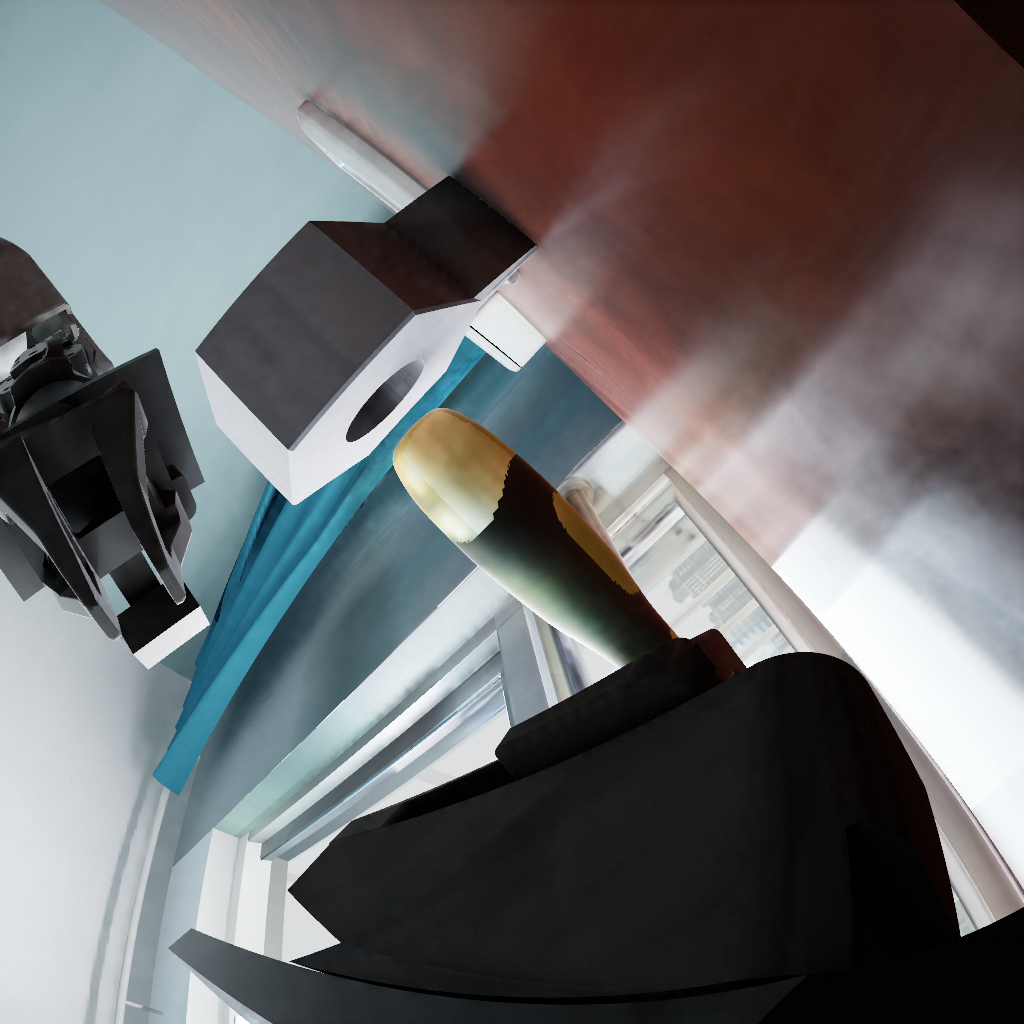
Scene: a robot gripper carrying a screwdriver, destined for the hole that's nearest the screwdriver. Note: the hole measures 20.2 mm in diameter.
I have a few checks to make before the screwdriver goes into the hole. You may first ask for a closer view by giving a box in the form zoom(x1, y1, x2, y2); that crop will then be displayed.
zoom(240, 280, 650, 690)
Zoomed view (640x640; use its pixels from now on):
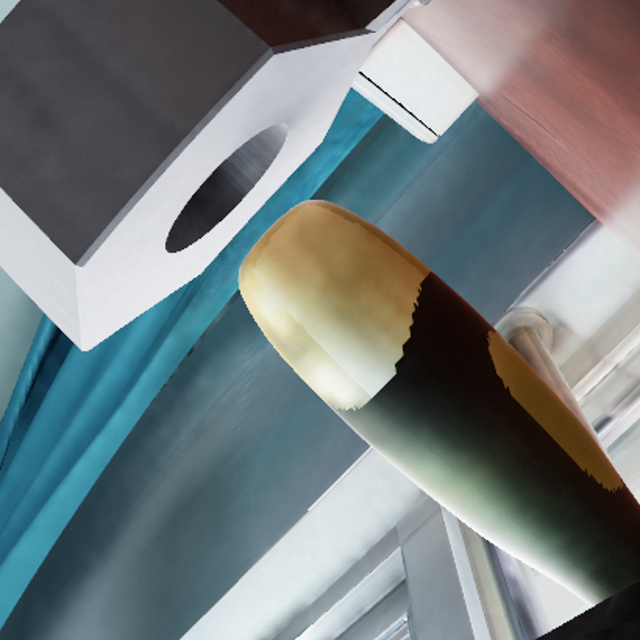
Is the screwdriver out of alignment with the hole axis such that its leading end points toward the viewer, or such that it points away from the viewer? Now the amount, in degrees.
0.8 deg toward
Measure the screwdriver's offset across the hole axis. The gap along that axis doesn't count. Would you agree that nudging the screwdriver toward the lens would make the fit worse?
No
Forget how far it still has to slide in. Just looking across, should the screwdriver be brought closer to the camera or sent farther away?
closer
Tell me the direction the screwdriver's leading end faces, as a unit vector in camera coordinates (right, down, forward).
[-0.73, -0.68, -0.10]
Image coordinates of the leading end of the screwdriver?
(266, 231)
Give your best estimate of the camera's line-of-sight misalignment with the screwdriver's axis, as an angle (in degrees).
81.2
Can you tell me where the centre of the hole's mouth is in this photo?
(227, 189)
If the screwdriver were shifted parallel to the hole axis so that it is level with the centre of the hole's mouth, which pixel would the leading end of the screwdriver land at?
(230, 196)
